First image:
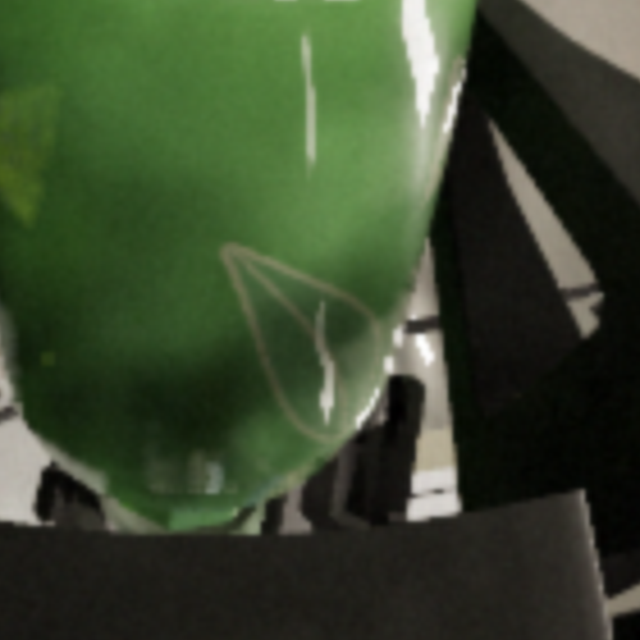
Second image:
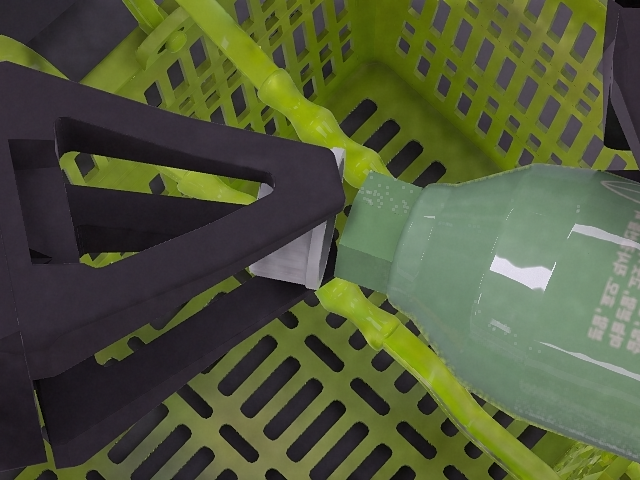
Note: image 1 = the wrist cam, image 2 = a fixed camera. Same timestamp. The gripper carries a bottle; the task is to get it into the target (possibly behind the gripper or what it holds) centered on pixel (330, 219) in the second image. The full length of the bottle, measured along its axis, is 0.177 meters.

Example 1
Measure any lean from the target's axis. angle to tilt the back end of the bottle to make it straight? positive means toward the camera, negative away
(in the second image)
-8°

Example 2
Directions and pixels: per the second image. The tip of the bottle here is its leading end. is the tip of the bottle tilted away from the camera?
yes

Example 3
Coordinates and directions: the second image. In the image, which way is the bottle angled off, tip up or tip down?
Tip up

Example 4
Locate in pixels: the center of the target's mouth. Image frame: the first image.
[185, 483]

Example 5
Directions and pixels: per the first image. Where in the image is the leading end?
[184, 473]

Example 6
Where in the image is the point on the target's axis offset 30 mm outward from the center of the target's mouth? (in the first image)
[171, 429]

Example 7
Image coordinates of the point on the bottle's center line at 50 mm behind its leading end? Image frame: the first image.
[192, 320]

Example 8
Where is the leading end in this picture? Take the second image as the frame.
[355, 224]

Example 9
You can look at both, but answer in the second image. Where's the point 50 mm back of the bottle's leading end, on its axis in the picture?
[567, 297]

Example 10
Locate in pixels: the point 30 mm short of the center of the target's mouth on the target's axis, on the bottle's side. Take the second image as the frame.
[462, 245]

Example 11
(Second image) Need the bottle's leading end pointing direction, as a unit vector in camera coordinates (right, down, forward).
[-0.93, -0.32, 0.19]

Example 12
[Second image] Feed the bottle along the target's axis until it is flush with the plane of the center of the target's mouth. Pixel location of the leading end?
[330, 219]

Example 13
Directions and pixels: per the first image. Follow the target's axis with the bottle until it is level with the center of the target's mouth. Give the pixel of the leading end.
[186, 482]
